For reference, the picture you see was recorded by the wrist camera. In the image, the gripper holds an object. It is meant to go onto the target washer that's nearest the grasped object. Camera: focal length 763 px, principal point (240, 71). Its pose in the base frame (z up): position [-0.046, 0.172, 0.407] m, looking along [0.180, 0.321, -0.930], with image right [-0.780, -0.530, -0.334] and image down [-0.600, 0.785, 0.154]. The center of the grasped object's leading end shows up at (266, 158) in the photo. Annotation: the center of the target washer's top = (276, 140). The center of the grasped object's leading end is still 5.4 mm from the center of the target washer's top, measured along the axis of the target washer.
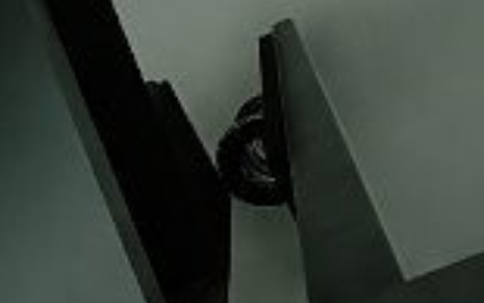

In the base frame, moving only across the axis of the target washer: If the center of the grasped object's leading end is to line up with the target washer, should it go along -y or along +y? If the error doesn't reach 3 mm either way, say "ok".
ok

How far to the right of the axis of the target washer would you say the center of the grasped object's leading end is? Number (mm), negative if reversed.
-0.4

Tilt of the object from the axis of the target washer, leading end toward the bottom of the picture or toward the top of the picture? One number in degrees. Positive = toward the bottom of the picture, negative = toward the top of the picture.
-10

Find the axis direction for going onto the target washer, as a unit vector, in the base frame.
[0.00, 0.00, -1.00]

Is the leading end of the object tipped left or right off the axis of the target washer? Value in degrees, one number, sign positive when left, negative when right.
19

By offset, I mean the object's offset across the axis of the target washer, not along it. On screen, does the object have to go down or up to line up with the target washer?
Up

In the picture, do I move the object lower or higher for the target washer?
Move it higher in the picture.
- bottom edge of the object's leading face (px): (265, 202)
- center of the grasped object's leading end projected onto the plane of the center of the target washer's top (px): (274, 151)
